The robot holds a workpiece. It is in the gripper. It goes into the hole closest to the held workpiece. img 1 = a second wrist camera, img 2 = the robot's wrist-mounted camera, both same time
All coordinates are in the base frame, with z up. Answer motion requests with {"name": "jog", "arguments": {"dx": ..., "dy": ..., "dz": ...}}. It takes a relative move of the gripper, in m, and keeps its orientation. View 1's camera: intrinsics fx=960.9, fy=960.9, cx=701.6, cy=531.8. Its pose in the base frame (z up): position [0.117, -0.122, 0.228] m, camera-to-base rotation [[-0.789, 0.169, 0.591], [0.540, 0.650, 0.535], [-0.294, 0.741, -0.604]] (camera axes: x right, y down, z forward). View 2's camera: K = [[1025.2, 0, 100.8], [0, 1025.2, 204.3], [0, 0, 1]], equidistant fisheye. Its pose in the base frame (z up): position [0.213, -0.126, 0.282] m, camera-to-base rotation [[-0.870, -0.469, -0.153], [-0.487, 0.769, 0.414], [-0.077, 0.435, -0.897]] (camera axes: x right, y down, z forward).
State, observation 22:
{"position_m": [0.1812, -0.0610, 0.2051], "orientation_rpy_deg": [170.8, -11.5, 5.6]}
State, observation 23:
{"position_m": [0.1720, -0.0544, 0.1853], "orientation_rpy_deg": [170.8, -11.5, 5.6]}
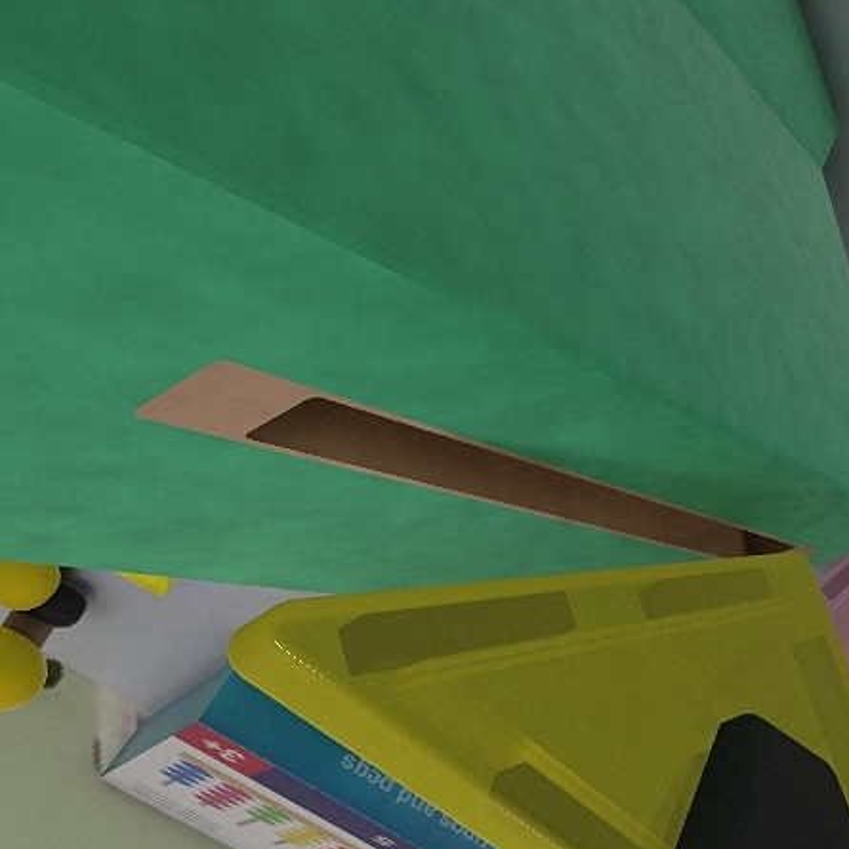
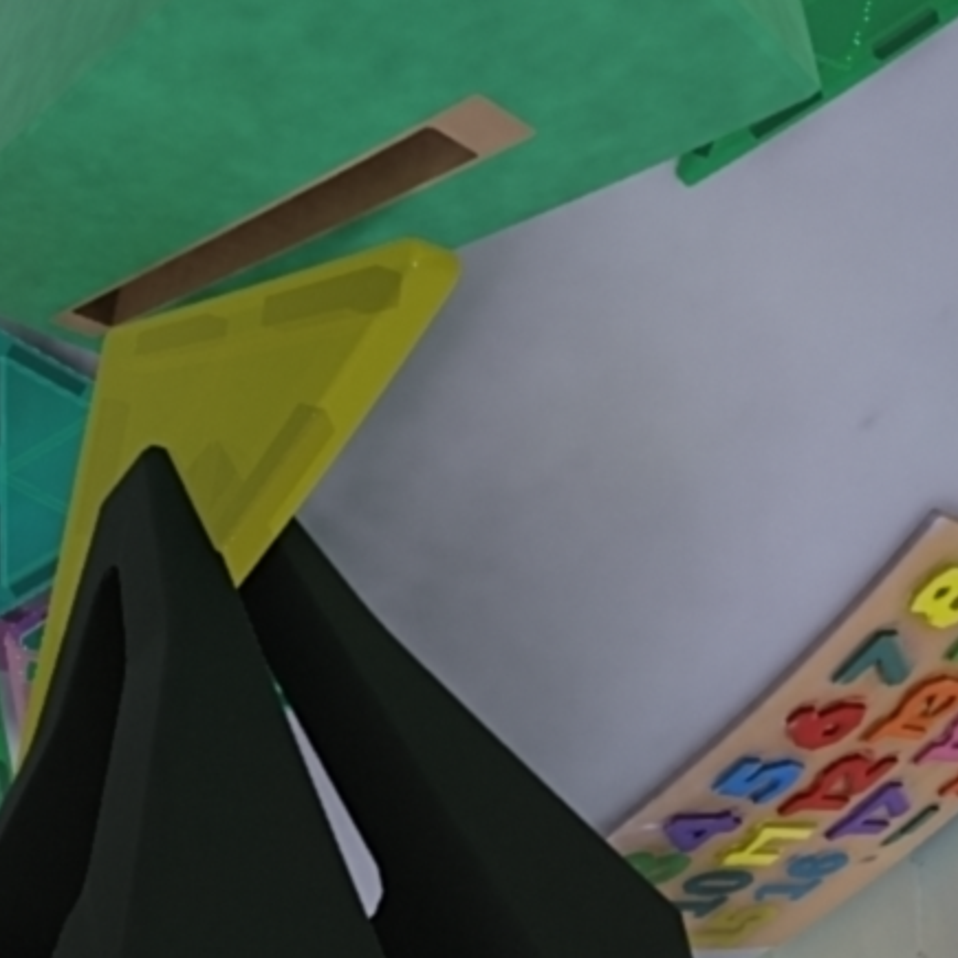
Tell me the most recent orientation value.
[170.8, -11.5, 5.6]
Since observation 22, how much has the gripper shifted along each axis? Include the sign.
[-0.0092, 0.0066, -0.0198]
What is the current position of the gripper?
[0.1720, -0.0544, 0.1853]
